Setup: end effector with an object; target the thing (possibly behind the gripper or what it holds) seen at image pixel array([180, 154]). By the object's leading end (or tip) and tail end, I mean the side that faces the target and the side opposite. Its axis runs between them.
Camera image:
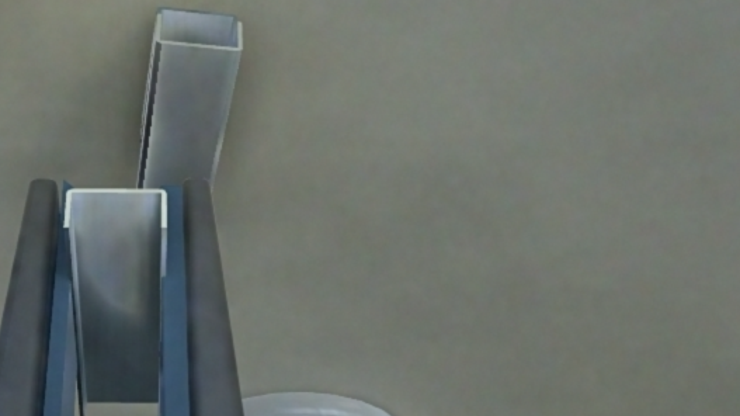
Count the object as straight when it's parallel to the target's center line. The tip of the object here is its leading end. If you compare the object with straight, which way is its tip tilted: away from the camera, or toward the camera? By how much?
Away from the camera, 4 degrees
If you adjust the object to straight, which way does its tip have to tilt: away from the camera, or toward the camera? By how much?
Toward the camera, 4 degrees
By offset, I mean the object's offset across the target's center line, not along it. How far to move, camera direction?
1.6 mm toward the camera.
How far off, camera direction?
1.6 mm too far from the camera.
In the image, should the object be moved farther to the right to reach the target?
Yes
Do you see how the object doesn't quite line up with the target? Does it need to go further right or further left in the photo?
It needs to go further right.
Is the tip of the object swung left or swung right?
It's swung left.
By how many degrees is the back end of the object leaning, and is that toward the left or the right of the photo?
3°, toward the right.
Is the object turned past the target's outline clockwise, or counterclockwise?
counterclockwise
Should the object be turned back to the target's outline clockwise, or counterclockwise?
clockwise
